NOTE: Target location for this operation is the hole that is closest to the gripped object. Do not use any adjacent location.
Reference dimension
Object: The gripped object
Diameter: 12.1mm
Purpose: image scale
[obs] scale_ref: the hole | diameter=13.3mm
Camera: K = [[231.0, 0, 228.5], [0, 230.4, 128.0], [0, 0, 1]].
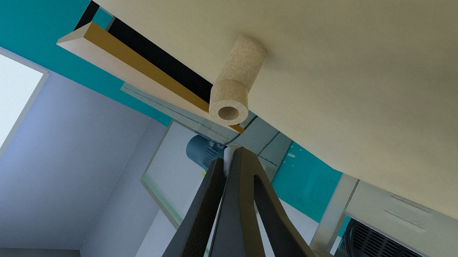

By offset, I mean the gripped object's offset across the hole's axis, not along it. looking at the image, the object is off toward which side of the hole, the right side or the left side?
the right side
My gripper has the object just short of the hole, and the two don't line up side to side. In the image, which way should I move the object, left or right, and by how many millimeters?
Left, 4 mm
